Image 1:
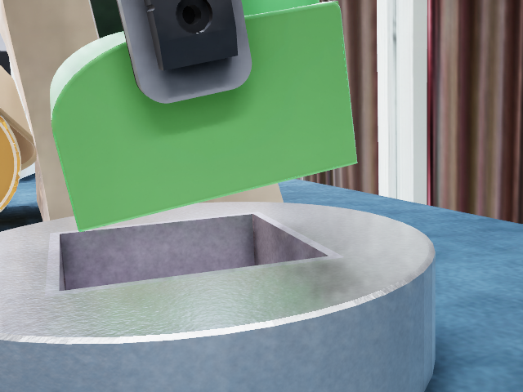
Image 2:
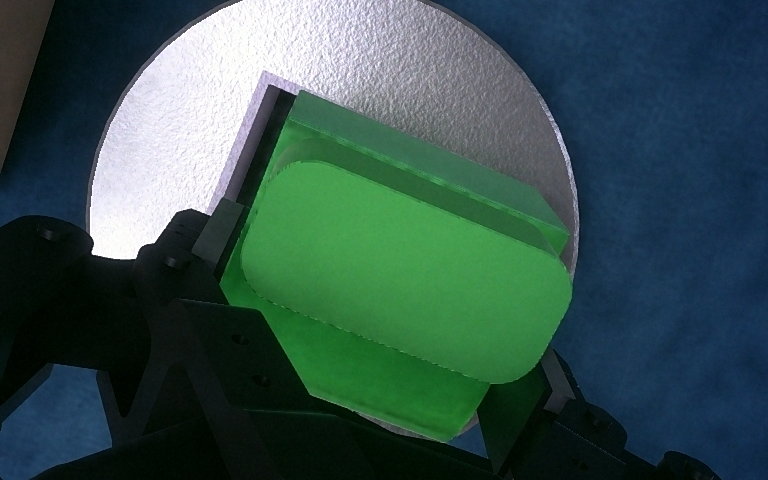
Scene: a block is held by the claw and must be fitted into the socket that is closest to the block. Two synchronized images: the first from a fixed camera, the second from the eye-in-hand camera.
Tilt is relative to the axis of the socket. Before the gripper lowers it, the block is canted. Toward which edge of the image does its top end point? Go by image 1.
Left

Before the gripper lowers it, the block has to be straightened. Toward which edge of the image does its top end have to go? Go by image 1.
Right

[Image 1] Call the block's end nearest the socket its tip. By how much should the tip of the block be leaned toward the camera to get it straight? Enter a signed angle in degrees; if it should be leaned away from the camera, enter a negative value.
8°

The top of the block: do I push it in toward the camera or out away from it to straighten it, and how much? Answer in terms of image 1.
Out away from the camera, 8 degrees

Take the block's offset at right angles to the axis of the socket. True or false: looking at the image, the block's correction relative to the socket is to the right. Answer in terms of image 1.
False

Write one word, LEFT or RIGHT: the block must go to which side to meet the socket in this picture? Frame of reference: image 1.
LEFT

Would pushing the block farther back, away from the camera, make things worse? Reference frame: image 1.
No

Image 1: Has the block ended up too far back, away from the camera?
No
